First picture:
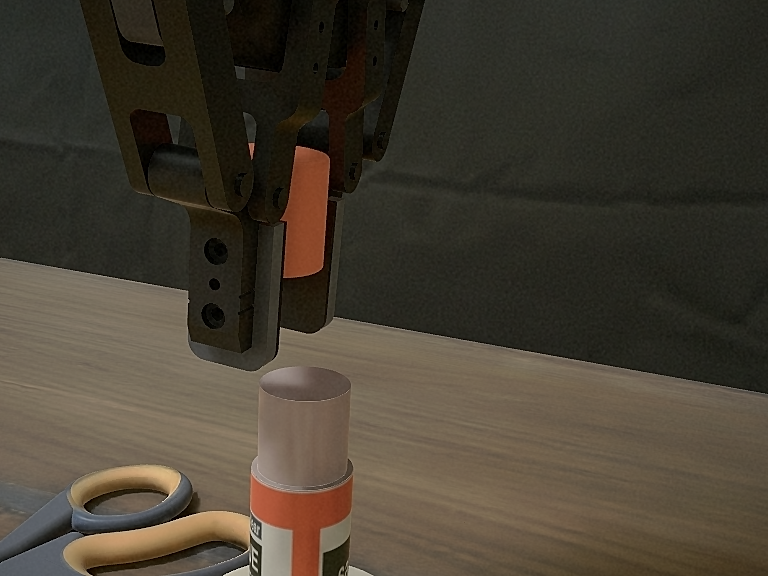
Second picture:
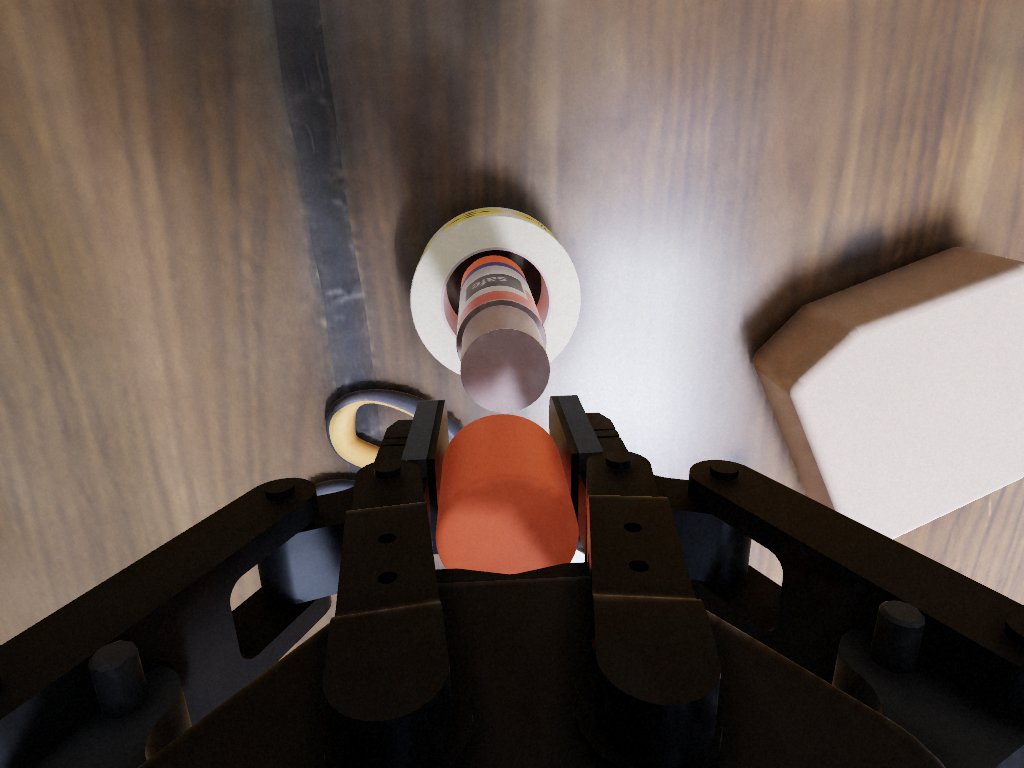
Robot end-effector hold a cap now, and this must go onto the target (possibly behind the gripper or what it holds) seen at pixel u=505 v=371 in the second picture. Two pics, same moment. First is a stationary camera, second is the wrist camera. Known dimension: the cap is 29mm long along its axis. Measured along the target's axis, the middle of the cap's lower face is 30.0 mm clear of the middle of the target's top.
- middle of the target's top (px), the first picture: [305, 382]
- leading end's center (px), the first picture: [270, 262]
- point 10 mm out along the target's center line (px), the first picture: [306, 346]
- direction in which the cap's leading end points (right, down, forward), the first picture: [-0.09, 0.95, 0.30]
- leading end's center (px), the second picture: [501, 468]
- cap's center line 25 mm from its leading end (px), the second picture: [506, 529]
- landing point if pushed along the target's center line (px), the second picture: [497, 414]
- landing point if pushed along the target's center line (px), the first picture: [268, 371]
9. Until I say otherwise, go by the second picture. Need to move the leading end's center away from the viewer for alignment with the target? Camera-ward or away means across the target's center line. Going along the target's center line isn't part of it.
no
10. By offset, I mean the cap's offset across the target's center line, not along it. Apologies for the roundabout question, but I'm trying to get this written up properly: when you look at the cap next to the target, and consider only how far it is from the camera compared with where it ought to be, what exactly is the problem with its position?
It's too far from the camera
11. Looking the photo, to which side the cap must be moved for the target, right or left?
Right
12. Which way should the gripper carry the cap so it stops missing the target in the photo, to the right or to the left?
It should carry it to the right.
